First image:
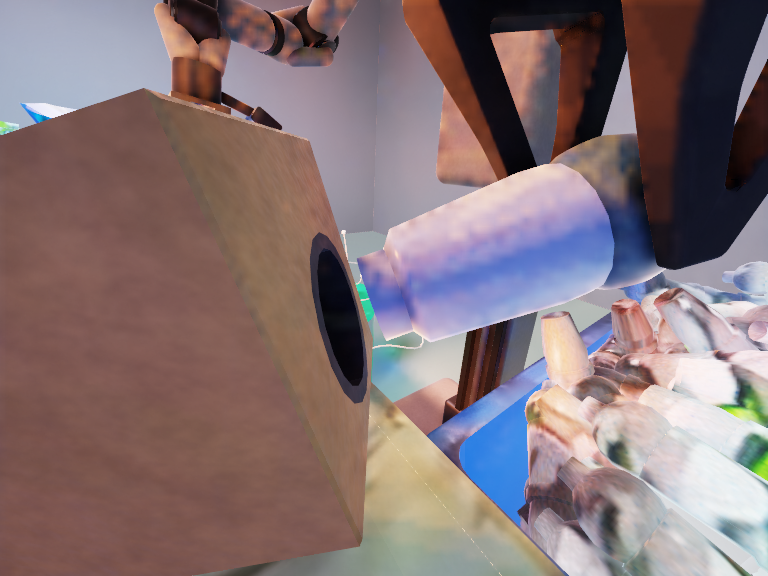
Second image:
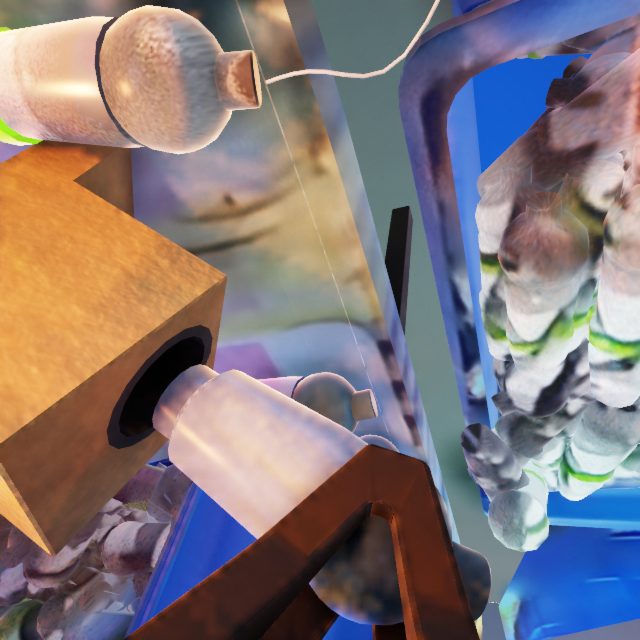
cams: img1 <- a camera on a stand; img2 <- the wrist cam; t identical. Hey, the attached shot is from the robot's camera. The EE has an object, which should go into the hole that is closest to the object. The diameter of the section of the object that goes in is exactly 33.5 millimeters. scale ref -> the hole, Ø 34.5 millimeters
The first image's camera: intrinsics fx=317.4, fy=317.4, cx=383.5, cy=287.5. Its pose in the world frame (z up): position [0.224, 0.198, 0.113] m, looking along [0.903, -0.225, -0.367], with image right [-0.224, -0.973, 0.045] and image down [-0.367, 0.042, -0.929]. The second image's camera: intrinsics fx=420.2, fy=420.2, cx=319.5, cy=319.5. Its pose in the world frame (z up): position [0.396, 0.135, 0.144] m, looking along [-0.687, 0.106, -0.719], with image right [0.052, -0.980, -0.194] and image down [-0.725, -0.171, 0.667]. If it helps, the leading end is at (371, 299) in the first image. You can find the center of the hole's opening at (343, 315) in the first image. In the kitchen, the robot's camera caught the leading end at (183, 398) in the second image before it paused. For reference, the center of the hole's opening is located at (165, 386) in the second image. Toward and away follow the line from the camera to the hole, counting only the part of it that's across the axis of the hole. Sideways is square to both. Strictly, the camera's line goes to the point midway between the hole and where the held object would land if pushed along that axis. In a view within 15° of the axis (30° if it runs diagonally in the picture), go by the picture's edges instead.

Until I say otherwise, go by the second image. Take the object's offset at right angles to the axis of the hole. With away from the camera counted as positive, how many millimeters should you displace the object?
3.0 mm
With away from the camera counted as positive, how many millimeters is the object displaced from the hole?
-3.0 mm
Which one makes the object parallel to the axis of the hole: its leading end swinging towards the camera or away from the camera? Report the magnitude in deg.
towards, 8°
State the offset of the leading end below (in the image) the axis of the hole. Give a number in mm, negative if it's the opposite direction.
0.0
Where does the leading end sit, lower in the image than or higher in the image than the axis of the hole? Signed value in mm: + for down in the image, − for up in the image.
0.0
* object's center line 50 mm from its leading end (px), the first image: (557, 231)
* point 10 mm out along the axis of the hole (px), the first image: (382, 306)
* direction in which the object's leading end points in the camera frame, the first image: [-0.94, 0.34, 0.00]
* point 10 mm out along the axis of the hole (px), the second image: (192, 404)
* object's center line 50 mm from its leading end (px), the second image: (330, 501)
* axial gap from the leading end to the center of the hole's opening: 7.5 mm
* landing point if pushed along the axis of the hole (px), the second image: (162, 383)
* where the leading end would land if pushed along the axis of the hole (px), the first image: (343, 306)
